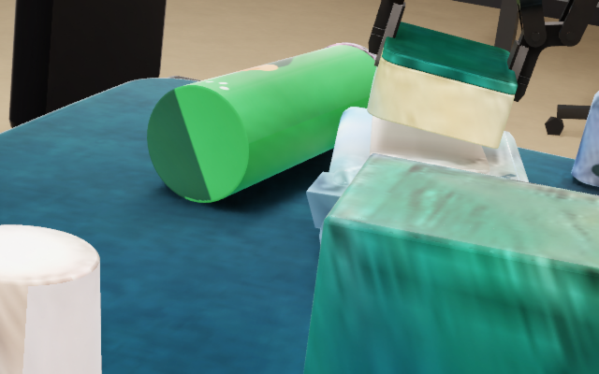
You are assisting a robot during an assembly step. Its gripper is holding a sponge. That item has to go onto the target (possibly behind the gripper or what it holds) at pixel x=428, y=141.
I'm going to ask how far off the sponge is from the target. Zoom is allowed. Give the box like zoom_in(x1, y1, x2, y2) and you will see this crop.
zoom_in(310, 20, 510, 220)
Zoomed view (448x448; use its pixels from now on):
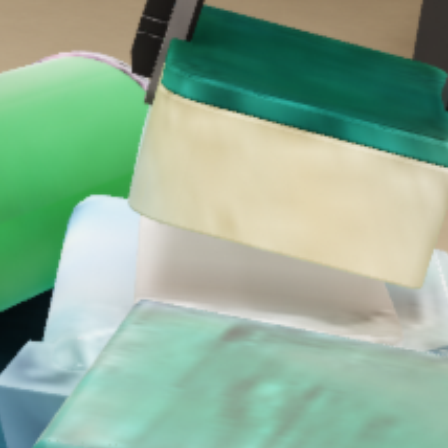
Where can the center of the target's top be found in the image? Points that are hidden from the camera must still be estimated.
(265, 273)
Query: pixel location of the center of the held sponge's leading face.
(275, 204)
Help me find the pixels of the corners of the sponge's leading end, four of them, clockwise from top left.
(143, 124), (407, 196), (426, 296), (124, 214)
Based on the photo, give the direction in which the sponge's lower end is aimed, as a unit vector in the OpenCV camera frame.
[-0.25, 0.92, 0.30]
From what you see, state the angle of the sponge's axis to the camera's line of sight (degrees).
77 deg
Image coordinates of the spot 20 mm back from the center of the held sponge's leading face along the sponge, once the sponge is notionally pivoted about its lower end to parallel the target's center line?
(287, 129)
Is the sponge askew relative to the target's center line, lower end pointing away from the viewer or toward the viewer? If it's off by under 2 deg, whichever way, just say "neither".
neither
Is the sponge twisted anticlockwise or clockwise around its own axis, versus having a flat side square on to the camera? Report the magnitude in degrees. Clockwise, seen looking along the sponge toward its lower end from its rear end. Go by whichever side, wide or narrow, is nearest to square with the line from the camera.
anticlockwise, 4 deg
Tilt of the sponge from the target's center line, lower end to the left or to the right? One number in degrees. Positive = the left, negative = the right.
7
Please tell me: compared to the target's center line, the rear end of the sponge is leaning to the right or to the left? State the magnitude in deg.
right, 7 deg
